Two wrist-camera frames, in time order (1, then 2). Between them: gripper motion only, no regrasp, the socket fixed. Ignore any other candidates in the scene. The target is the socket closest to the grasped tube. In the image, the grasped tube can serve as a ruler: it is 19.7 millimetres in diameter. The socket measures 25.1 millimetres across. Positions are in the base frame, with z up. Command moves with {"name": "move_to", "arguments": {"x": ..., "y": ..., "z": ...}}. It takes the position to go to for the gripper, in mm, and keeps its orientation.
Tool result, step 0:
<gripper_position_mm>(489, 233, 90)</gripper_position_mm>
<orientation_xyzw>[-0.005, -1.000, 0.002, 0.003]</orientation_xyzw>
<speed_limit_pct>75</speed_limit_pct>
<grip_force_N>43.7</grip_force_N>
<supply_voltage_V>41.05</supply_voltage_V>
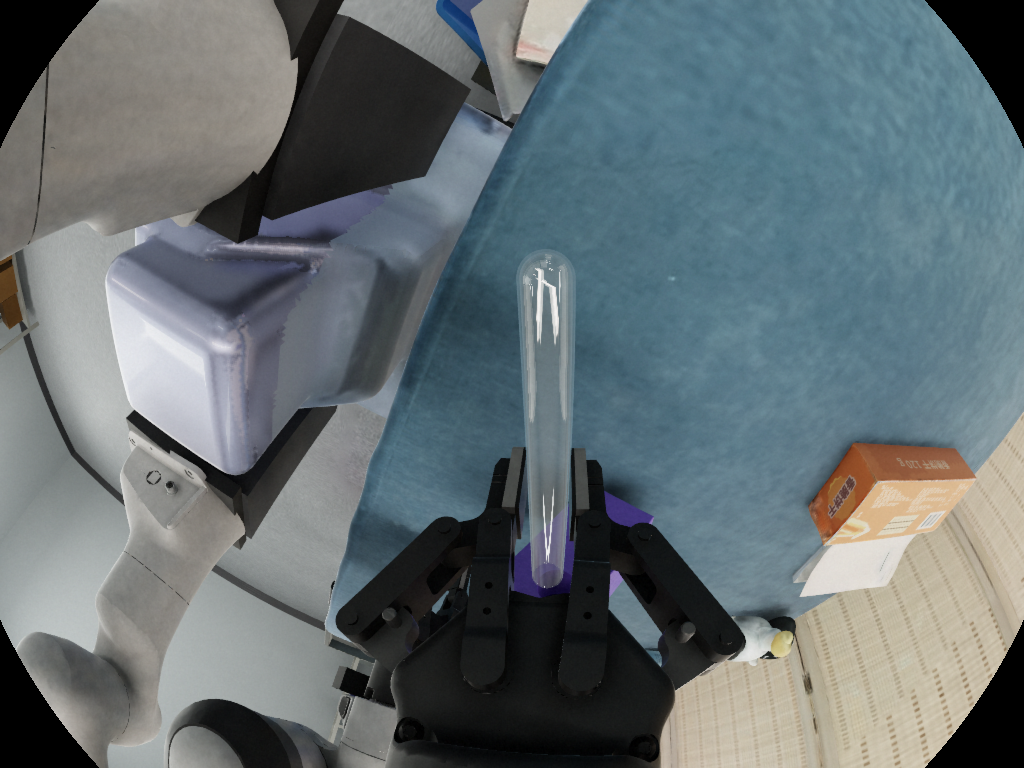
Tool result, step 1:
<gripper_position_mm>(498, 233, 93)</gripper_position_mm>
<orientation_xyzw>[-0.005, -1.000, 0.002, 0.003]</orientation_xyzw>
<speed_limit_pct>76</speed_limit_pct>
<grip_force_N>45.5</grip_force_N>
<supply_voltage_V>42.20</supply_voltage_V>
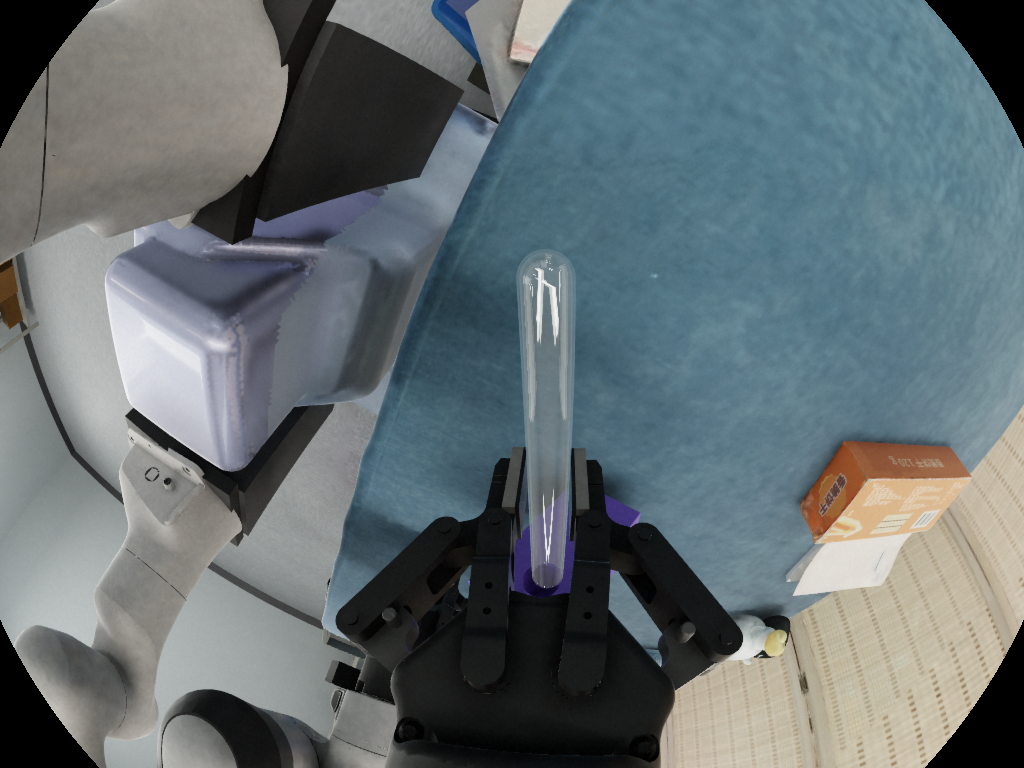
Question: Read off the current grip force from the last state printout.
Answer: 45.5 N
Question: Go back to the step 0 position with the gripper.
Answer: {"name": "move_to", "arguments": {"x": 489, "y": 233, "z": 90}}
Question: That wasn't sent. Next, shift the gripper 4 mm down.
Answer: {"name": "move_to", "arguments": {"x": 498, "y": 233, "z": 89}}
